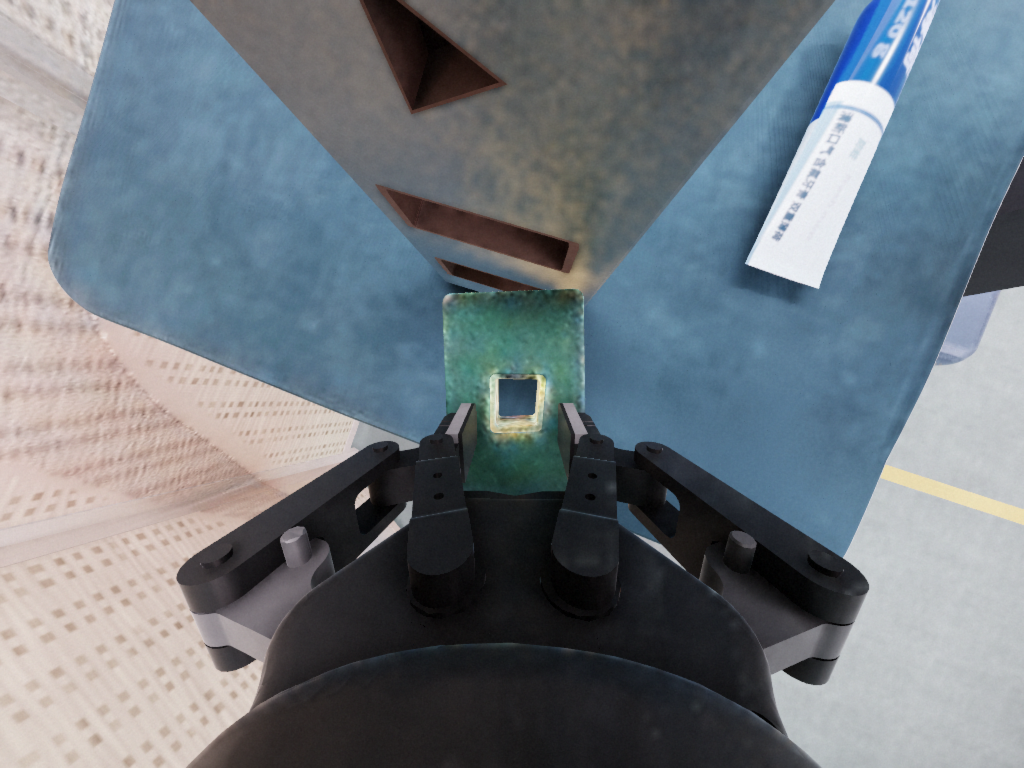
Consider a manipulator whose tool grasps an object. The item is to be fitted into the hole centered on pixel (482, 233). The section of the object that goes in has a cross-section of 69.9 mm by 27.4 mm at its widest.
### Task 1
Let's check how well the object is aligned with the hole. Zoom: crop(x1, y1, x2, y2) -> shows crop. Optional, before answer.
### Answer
crop(310, 20, 830, 540)
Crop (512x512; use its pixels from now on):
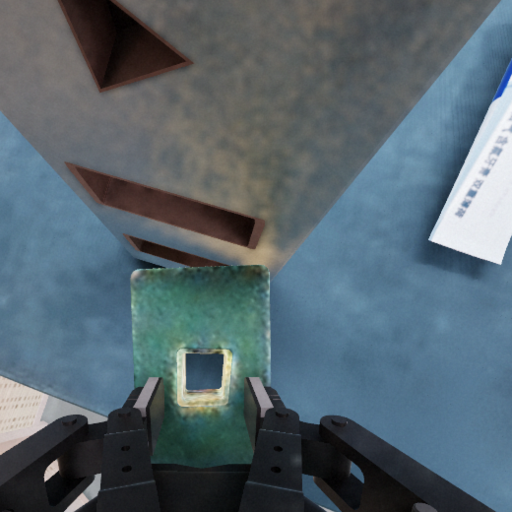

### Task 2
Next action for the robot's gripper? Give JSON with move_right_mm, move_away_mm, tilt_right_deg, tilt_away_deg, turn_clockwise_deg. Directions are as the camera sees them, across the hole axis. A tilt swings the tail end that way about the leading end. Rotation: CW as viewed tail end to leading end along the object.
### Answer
{"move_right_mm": -21.9, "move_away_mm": -29.3, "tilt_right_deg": -19, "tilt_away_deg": -2, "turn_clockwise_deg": -3}

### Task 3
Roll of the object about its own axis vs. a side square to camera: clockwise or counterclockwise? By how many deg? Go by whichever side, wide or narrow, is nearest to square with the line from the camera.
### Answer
1° counterclockwise

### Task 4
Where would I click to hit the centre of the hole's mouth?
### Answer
(169, 210)

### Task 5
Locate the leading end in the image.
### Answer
(200, 269)

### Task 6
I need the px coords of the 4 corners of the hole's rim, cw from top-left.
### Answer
(73, 165), (256, 219), (247, 246), (102, 203)

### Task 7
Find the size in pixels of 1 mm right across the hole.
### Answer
2.4

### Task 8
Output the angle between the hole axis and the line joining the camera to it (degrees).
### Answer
70

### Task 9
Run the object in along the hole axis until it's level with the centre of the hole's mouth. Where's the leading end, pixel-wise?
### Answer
(207, 246)
